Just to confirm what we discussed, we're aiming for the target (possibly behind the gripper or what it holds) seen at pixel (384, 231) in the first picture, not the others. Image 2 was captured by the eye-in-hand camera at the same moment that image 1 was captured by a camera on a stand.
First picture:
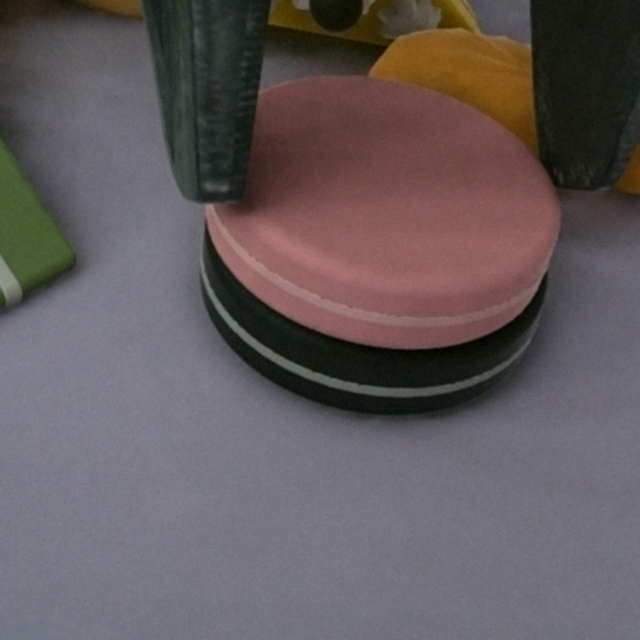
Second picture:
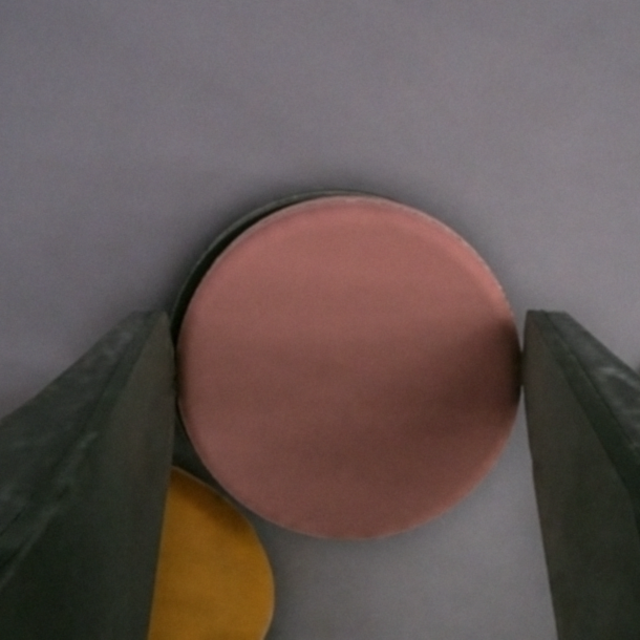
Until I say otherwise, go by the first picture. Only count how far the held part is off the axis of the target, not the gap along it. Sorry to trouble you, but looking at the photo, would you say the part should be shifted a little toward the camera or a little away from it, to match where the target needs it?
away
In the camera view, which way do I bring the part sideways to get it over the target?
To the right
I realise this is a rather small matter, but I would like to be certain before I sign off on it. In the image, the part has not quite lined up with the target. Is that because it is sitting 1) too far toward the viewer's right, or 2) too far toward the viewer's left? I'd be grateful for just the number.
2
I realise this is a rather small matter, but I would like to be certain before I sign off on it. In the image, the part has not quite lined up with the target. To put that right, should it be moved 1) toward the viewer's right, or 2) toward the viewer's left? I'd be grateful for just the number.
1
